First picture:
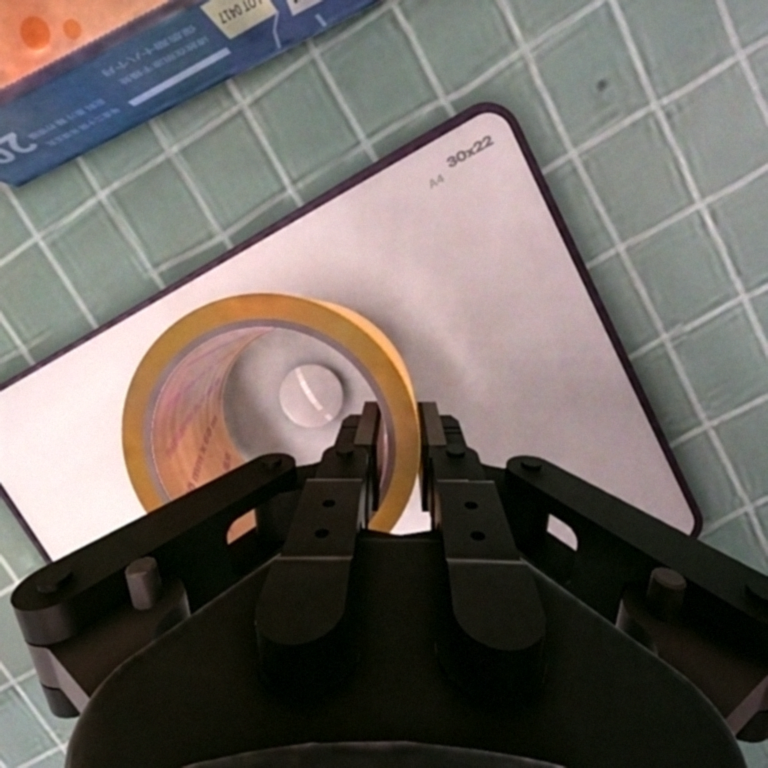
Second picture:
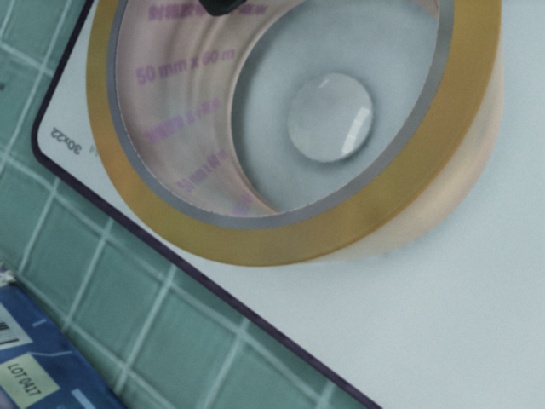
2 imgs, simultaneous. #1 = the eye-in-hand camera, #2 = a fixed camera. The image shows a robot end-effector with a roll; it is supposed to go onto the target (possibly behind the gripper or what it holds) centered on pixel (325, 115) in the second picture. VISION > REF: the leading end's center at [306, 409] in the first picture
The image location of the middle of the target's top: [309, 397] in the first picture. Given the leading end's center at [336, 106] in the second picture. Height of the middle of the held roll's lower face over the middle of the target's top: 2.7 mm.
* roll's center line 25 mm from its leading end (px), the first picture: [292, 423]
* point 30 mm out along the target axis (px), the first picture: [292, 411]
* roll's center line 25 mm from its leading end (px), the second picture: [306, 82]
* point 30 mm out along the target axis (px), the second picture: [286, 89]
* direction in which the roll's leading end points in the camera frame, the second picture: [0.42, 0.08, 0.90]
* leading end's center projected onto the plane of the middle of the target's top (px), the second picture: [338, 108]
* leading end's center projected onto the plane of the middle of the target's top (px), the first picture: [307, 408]
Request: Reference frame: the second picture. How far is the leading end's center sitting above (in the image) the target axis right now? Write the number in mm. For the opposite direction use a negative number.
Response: 1.8
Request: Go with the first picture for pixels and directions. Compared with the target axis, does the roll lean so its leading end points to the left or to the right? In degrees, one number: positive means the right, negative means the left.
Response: 0
